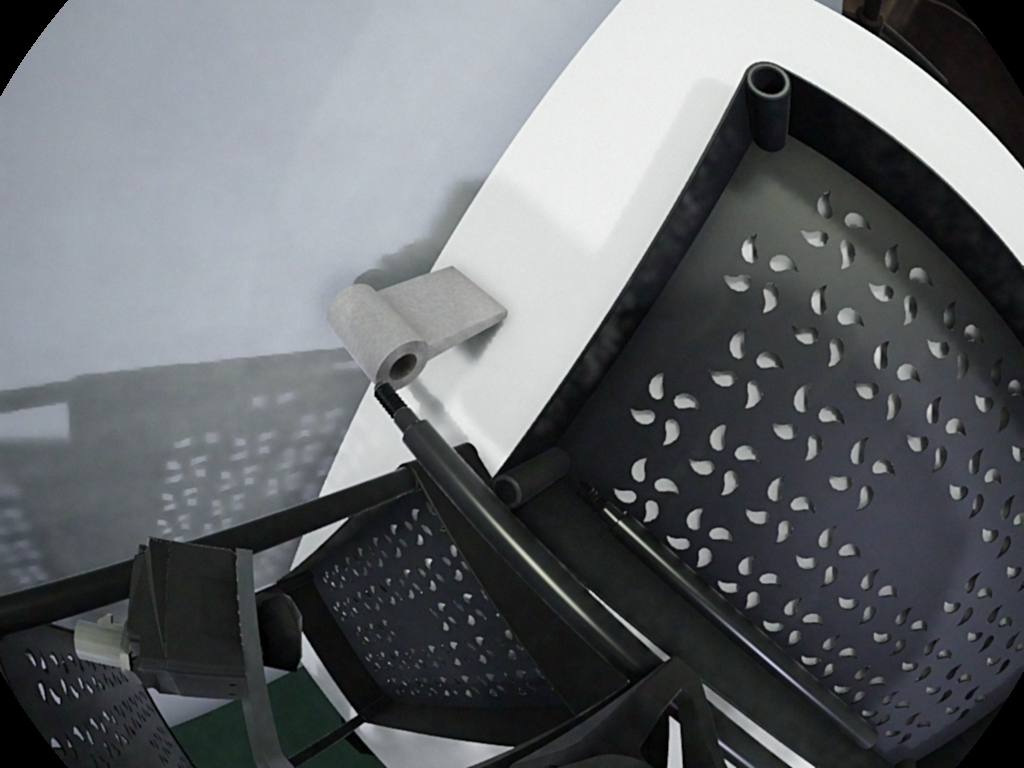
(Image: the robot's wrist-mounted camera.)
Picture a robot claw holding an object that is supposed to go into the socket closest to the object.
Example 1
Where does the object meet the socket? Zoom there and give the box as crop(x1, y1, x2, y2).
crop(290, 310, 440, 460)
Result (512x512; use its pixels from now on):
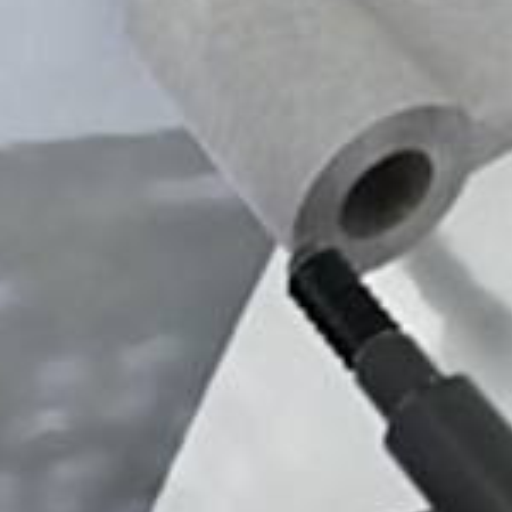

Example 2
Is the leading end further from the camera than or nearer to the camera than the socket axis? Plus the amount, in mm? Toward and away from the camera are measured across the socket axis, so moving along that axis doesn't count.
11 mm nearer

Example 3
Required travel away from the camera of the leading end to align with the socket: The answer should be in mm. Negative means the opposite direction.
+11
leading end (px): (304, 260)
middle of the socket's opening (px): (386, 195)
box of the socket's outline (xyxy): [338, 149, 433, 239]
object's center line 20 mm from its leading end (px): (400, 380)
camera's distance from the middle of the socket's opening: 17.5 cm
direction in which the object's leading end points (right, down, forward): [-0.67, -0.65, 0.36]
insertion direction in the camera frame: [-0.68, -0.64, 0.36]

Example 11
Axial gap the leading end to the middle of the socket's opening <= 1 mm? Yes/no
no
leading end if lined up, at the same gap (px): (415, 227)
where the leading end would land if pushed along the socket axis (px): (275, 226)
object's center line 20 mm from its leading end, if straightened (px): (402, 378)
